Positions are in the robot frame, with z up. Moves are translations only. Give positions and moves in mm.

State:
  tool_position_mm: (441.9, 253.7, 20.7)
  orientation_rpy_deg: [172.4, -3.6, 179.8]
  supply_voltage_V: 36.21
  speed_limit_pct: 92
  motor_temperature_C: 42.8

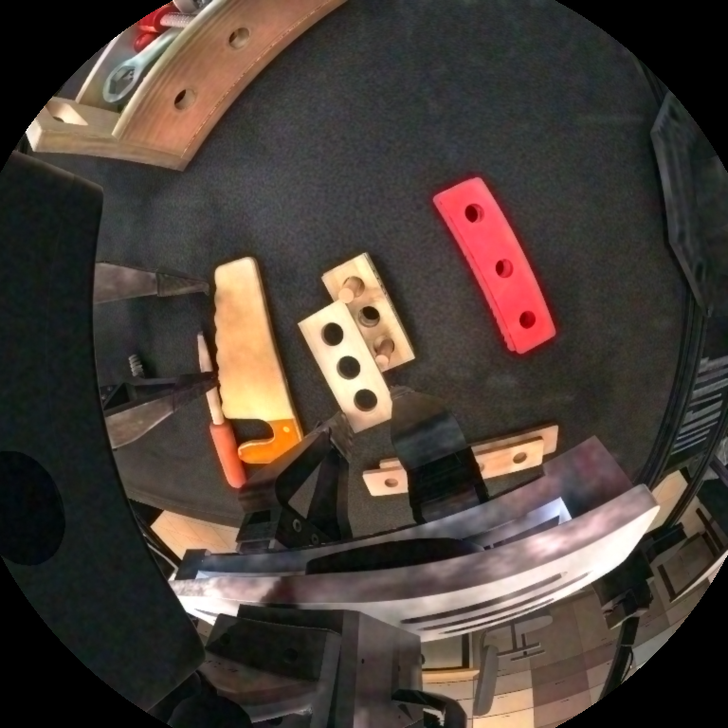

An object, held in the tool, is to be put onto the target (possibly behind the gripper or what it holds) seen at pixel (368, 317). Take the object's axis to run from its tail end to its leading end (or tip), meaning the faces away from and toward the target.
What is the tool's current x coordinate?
441.9

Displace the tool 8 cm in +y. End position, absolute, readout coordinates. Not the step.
(441.9, 333.7, 20.7)
